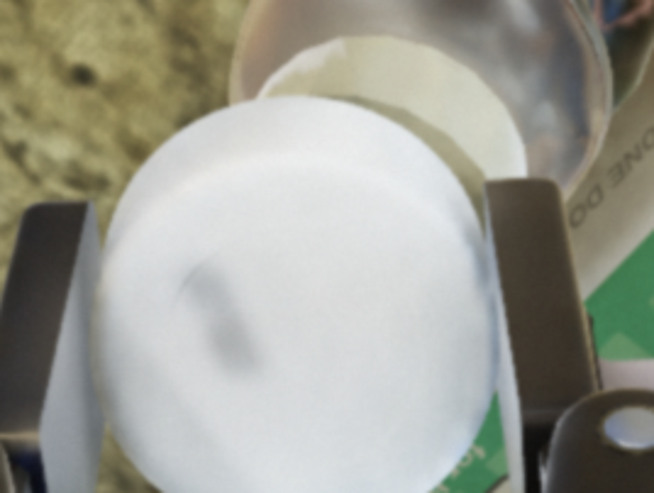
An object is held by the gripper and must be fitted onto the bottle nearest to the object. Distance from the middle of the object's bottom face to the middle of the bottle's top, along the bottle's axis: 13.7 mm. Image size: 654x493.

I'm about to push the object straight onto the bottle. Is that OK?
No. Swing the object's tail end 9° left and 17° to the far side, pivoting on its leading end. Move the object 3.7 mm right. Then push it straight on.
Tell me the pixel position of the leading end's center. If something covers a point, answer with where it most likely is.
(294, 282)
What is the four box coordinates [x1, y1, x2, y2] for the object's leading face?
[102, 95, 487, 460]
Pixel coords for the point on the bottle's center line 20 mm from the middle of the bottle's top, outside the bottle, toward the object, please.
(309, 334)
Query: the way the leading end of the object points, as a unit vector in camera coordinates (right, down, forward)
[0.04, -0.20, 0.98]
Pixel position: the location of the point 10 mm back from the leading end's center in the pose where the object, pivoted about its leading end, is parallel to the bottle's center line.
(269, 335)
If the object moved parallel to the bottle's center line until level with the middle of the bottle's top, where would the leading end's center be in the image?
(325, 218)
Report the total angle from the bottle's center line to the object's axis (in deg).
19
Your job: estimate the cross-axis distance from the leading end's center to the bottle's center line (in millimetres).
3.7
